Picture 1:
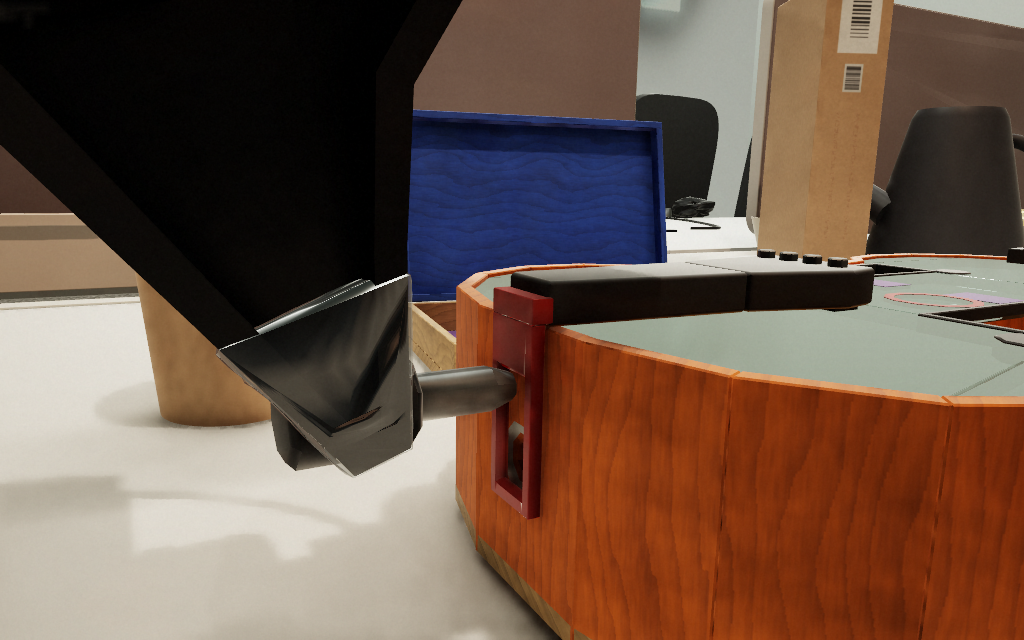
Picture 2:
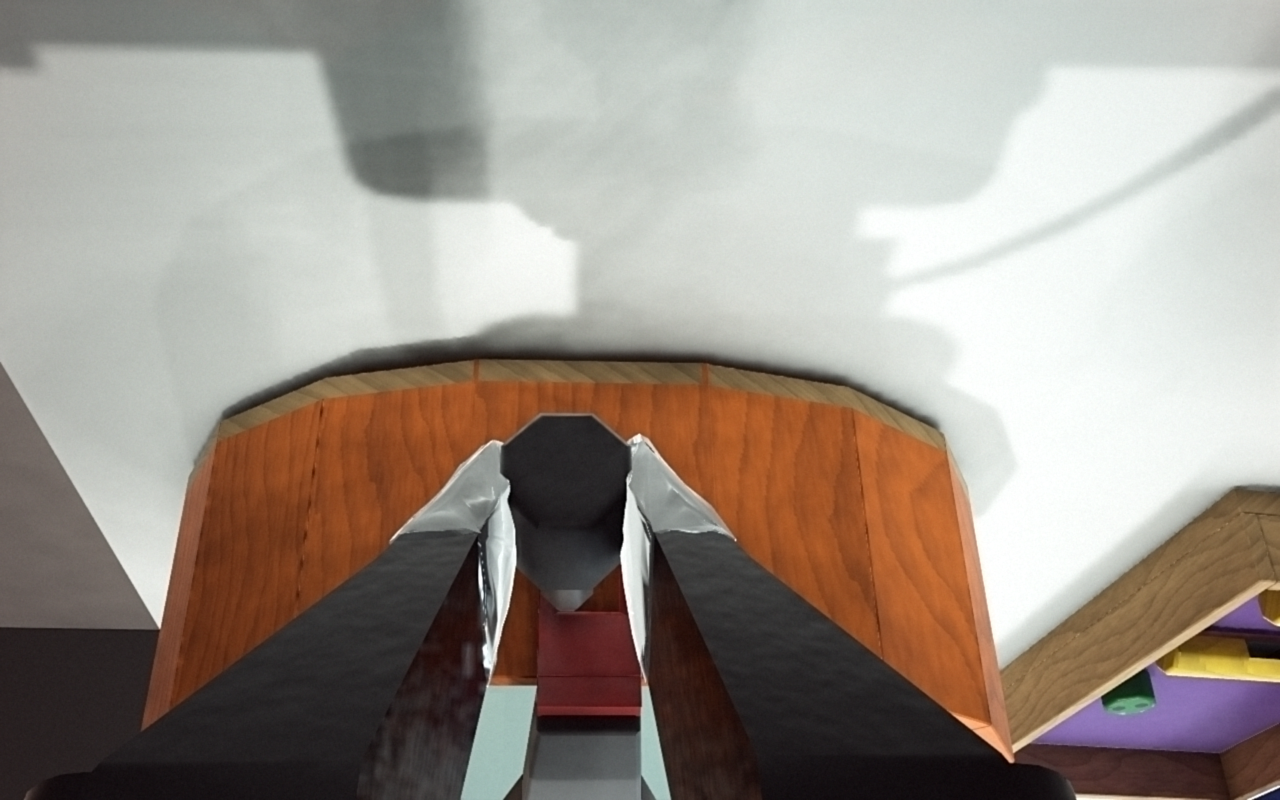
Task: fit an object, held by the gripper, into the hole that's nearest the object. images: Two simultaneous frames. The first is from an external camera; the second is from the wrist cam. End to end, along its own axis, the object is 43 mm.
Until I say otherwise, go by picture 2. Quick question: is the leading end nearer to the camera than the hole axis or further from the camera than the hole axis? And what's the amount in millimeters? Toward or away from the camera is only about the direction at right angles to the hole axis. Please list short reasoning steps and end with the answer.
Picture 2: leading end at [567, 596], hole at [590, 540]
Picture 1: leading end at [511, 385], hole at [509, 430]
Let g be the gap along the axis, d the offset away from picture 2's camera, and s the offset to the right in picture 2
s ≈ -3.4 mm
In picture 2 it looks -8.8 mm out along the axis: 0.44 g + 0.9 d + 0.02 s = -8.8
In picture 1 it looks -1.7 mm out along the axis: 0.89 g + 0.18 d + 0.42 s = -1.7
Solving: g = 1.8 mm, d = -10.6 mm
So: nearer, 10.6 mm

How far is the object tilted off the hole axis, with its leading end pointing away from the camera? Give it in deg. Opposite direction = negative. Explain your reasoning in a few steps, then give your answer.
If it were straight, the object would be seen about 24° from end-on
It's seen about 23° from end-on
Its rear end leans 24 - 23 = 1° nearer to the camera, so its leading end points further from the camera
So: 1

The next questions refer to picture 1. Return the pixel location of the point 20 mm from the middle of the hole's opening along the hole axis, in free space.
[415, 446]

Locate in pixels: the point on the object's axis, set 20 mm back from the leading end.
[412, 398]

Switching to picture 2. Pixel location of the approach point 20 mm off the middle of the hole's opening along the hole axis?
[593, 481]

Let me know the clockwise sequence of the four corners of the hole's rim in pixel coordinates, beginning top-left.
[559, 474], [621, 474], [622, 611], [557, 611]

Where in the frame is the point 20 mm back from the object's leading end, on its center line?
[566, 541]

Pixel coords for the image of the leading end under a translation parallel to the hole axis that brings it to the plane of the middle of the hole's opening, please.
[567, 601]

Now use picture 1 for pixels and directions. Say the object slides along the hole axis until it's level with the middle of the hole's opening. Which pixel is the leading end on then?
[519, 384]

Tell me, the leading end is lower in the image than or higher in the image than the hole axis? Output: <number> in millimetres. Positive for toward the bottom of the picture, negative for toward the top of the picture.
-8.6

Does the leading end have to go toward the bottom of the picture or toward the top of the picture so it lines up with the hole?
down

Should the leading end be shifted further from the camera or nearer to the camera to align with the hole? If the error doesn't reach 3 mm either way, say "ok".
further

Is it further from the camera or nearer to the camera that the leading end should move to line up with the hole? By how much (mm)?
further, 7.1 mm
